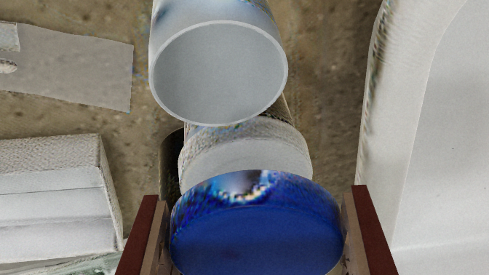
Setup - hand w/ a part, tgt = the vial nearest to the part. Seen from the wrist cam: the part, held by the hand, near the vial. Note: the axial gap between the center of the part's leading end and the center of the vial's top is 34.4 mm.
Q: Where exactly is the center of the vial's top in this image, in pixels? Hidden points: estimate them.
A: (219, 79)

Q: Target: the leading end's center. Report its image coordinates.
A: (255, 220)

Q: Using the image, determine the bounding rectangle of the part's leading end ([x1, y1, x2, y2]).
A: [171, 168, 339, 262]

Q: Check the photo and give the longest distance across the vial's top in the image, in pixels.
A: 141 px

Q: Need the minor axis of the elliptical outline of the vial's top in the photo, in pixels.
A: 105 px

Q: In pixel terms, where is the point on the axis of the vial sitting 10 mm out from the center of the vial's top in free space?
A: (223, 106)

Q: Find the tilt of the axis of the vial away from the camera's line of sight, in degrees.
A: 42°

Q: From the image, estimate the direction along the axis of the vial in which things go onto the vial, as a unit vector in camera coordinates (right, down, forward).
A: [-0.12, -0.73, 0.67]

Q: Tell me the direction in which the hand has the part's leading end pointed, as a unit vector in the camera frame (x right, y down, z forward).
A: [-0.01, -0.74, 0.67]

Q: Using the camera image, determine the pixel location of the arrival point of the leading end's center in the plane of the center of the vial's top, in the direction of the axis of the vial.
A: (239, 118)

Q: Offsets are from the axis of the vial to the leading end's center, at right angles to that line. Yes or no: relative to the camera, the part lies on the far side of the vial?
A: Yes

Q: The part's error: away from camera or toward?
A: Away from the camera.

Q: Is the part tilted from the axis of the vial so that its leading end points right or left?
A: Right
